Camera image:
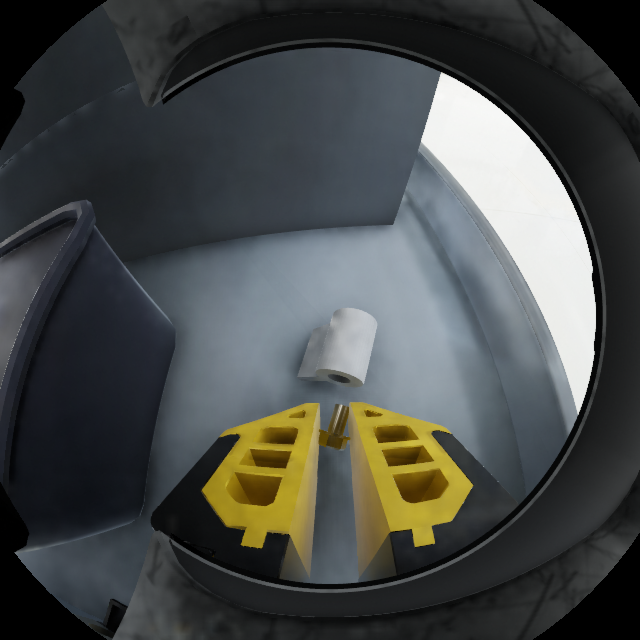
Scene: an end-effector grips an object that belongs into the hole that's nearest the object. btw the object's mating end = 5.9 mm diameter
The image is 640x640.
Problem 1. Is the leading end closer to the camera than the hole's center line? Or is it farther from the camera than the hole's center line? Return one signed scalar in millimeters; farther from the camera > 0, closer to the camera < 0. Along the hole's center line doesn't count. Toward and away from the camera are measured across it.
-2
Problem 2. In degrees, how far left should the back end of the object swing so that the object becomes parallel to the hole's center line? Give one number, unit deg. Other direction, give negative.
0
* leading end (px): [342, 405]
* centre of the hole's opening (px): [339, 378]
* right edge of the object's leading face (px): [350, 407]
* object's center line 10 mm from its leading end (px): [335, 430]
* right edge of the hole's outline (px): [350, 381]
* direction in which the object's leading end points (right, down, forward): [0.28, -0.88, 0.37]
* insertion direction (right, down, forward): [0.28, -0.84, 0.45]
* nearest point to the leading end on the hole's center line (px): [331, 403]
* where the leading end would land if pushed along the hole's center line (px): [349, 380]
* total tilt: 5°
